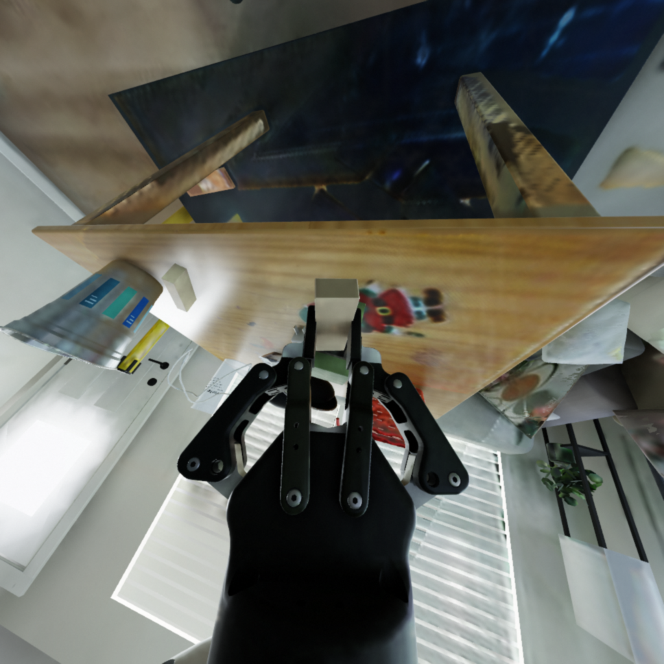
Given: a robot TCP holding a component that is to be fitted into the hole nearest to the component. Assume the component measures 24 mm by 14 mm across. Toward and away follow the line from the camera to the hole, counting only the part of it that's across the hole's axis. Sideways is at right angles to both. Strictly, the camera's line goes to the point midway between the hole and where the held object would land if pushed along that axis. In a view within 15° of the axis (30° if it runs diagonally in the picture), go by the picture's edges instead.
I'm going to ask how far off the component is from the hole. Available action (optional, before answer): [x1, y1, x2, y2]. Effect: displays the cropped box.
[280, 310, 380, 410]
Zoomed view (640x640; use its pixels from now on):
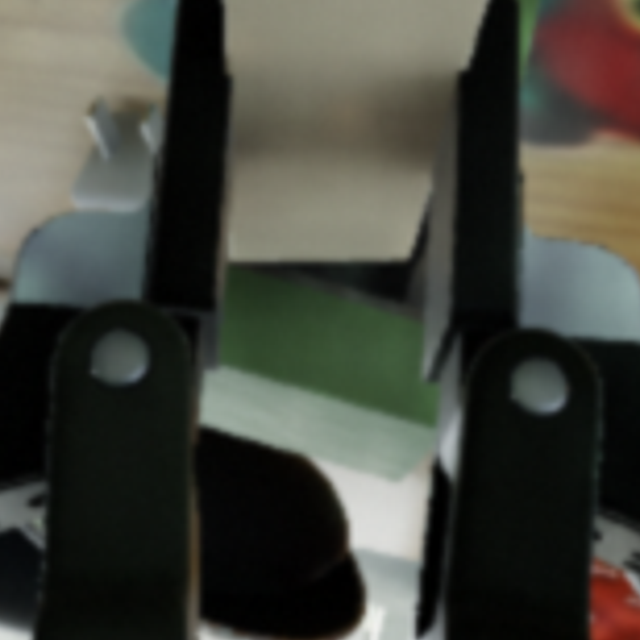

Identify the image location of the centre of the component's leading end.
(318, 213)

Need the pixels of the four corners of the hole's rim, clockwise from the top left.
(278, 161), (448, 213), (425, 310), (248, 257)

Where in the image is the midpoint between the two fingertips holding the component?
(345, 21)

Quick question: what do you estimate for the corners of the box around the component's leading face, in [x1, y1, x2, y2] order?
[228, 166, 410, 263]

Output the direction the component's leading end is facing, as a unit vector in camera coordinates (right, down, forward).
[-0.06, 0.45, 0.89]

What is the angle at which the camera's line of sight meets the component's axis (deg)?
23.8°

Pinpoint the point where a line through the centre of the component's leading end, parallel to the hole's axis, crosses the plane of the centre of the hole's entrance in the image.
(307, 240)

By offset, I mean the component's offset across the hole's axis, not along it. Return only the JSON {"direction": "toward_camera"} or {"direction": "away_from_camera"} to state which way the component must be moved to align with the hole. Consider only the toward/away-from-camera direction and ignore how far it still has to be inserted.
{"direction": "away_from_camera"}

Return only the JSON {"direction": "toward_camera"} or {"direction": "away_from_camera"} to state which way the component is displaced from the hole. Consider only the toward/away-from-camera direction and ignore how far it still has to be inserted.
{"direction": "toward_camera"}

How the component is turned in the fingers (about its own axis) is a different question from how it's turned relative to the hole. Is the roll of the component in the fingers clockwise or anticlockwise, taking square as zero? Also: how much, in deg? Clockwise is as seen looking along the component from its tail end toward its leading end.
Anticlockwise, 5.4°

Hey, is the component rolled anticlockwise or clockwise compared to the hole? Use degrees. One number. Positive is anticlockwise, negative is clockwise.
16.6

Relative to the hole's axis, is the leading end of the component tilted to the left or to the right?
Right

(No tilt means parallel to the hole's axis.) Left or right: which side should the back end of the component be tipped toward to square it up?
Right

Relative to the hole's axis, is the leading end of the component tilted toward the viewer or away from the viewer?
Away

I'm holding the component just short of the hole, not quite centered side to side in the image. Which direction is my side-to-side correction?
Rightward.

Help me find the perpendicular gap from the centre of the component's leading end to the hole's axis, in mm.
6.3 mm
